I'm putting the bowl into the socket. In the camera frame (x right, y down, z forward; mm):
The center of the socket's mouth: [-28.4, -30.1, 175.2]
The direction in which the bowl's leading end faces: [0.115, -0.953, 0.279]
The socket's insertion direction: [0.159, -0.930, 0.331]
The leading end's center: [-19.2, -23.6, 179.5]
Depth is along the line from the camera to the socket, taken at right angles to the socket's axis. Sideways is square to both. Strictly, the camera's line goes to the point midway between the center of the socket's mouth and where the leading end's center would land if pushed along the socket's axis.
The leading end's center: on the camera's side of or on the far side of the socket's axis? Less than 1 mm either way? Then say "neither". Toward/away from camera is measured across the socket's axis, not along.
Far side
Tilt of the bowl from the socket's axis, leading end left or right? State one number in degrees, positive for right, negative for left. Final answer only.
-3
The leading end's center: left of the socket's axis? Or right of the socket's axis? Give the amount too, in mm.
11.0 mm right
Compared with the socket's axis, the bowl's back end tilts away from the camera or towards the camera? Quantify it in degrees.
3 deg away
